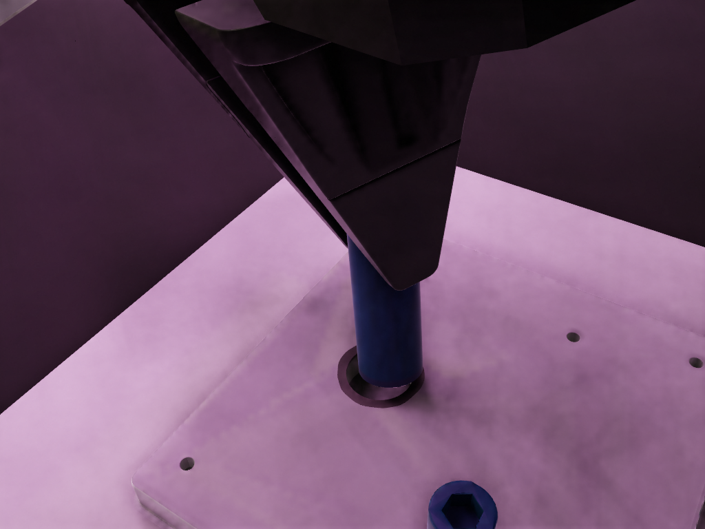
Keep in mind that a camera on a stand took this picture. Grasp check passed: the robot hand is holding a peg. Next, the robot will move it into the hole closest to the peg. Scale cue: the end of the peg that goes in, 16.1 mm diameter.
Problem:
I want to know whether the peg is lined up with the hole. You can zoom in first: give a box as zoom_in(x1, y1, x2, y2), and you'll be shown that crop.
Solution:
zoom_in(270, 240, 500, 470)
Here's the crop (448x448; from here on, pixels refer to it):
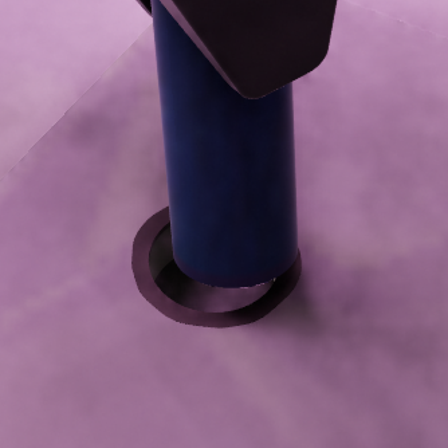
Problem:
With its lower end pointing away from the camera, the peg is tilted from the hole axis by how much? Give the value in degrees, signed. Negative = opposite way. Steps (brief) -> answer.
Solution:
Lower end at (235, 251)
20 mm back along its center line: (227, 118)
If it were straight, that would be at (237, 144)
The difference has a component of 29.5 px further from the camera
At about 6.03 px/mm, that's 29.5 / 6.03 = 4.9 mm
Its top leans asin(4.9 / 20) = 14° that way, so its lower end points nearer to the camera
Answer: -14
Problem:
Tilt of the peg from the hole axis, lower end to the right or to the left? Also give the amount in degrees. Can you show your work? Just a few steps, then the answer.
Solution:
Lower end at (235, 251)
20 mm back along its center line: (227, 118)
If it were straight, that would be at (237, 144)
The difference has a component of 9.4 px to the left
At about 8.35 px/mm, that's 9.4 / 8.35 = 1.1 mm
Its top leans asin(1.1 / 20) = 3° that way, so its lower end points to the right
Answer: Right, 3°
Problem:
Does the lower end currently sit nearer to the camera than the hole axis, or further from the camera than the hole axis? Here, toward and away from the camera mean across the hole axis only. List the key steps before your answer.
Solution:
Lower end at (235, 251), hole at (214, 258)
Gap along the axis ≈ 2.6 mm
Pushed straight in, it lands at (235, 264)
Its miss has a component of 5.7 px nearer to the camera
Scale that way ≈ 6.11 px/mm
Offset = 5.7 / 6.11 = 0.9 mm
Answer: Nearer
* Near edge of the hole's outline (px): (213, 312)
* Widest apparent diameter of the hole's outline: 132 px
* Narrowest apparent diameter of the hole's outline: 104 px
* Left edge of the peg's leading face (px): (173, 253)
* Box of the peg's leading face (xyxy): [173, 214, 298, 291]
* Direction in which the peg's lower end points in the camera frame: [0.08, 0.88, 0.47]
